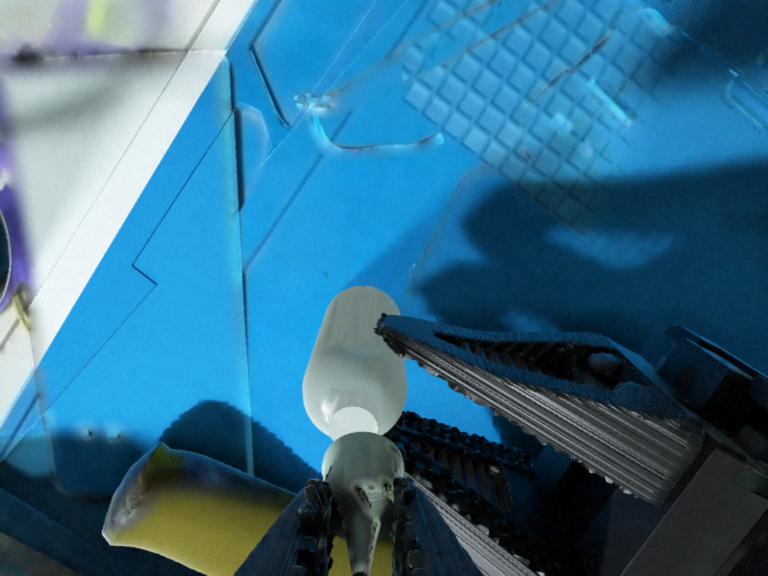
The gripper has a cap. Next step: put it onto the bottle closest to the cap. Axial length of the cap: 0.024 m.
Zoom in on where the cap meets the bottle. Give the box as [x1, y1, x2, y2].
[250, 266, 560, 576]
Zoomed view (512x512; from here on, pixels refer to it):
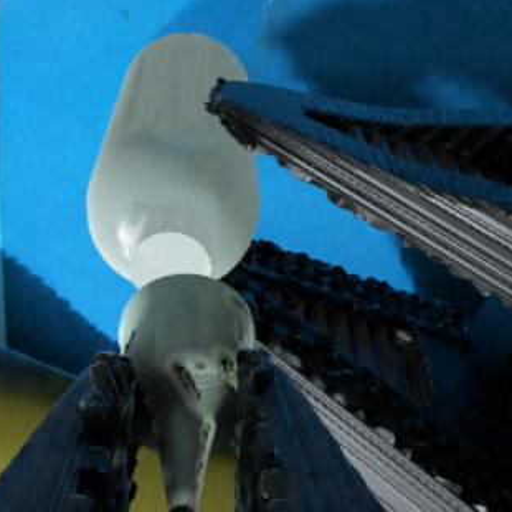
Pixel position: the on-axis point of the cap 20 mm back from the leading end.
(182, 478)
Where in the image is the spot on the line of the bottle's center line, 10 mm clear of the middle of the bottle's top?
(166, 310)
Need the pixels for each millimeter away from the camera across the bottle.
6.7
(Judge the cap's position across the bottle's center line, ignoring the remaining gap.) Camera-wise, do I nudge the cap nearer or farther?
farther
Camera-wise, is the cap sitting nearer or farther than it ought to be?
nearer
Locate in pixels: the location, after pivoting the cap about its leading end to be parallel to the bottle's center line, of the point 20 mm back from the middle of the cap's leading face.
(179, 454)
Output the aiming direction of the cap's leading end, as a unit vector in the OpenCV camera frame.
[-0.01, -0.39, 0.92]
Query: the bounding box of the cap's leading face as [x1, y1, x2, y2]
[119, 272, 253, 380]
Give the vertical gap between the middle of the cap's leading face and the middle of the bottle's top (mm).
21 mm
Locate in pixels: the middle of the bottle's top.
(170, 268)
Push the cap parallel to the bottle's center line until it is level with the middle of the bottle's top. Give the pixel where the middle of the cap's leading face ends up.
(192, 239)
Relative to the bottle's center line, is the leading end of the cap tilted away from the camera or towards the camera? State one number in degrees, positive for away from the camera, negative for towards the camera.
-8
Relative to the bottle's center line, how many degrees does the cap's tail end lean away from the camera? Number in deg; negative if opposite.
8
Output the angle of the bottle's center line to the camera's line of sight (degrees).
29 degrees
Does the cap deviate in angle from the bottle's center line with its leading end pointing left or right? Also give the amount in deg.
left, 1 degree
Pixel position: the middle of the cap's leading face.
(187, 327)
